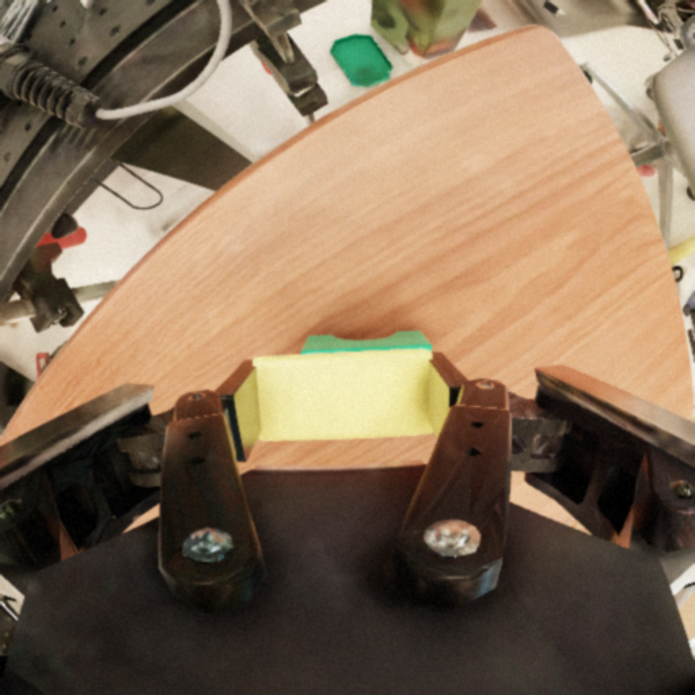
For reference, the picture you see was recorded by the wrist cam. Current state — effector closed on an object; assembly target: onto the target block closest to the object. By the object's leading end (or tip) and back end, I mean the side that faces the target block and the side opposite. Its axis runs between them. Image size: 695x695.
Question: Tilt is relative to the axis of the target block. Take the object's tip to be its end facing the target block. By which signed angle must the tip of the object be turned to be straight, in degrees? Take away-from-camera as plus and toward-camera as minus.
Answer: -13.9°

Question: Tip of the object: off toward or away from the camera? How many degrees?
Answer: Away, 13.9°

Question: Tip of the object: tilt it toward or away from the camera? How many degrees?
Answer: Toward, 13.9°

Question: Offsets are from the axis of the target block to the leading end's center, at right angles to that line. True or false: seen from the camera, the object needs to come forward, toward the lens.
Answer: False

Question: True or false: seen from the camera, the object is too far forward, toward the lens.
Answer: True

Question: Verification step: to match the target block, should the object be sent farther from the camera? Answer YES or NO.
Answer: YES

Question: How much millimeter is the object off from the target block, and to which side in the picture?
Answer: 10.0 mm to the left
